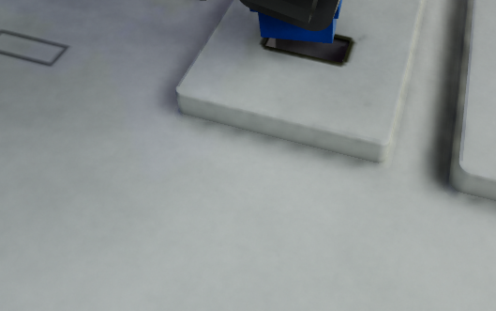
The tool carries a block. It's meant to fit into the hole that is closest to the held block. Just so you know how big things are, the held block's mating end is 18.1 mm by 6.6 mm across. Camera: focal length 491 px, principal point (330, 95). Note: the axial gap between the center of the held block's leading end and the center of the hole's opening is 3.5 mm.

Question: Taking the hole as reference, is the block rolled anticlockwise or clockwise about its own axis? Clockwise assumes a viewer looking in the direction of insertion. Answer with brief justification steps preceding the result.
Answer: Across its lower end, its midline runs from (263, 28) to (334, 35)
Matched to the hole, that would run from (264, 26) to (333, 38)
So it's rolled about 7° anticlockwise
So: Anticlockwise
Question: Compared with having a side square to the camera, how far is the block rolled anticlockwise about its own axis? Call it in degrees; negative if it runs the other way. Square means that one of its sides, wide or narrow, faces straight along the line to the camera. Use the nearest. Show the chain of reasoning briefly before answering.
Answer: Across its lower end, its midline runs from (263, 28) to (334, 35)
Square to the camera, that would run from (262, 33) to (334, 31)
So it's rolled about 11° clockwise
So: -11
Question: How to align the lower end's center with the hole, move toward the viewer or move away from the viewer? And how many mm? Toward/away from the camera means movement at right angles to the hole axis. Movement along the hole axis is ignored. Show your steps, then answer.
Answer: Lower end at (298, 32), hole at (307, 42)
Gap along the axis ≈ 3.5 mm
Pushed straight in, it lands at (298, 42)
Its miss has a component of 0.6 px toward the viewer
Scale that way ≈ 2.68 px/mm
Offset = 0.6 / 2.68 = 0.2 mm
So: Away, 0.2 mm
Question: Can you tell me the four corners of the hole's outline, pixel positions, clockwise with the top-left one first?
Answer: (274, 23), (349, 40), (342, 62), (263, 44)
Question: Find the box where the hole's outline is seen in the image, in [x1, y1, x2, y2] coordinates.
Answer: [263, 23, 349, 62]
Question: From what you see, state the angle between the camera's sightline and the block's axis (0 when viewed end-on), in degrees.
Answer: 51°
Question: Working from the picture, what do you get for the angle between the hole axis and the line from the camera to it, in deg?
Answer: 48°
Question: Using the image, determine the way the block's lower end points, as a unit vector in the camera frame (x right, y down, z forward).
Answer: [-0.02, 0.69, 0.72]
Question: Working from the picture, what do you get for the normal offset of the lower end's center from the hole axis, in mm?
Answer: 2.2 mm
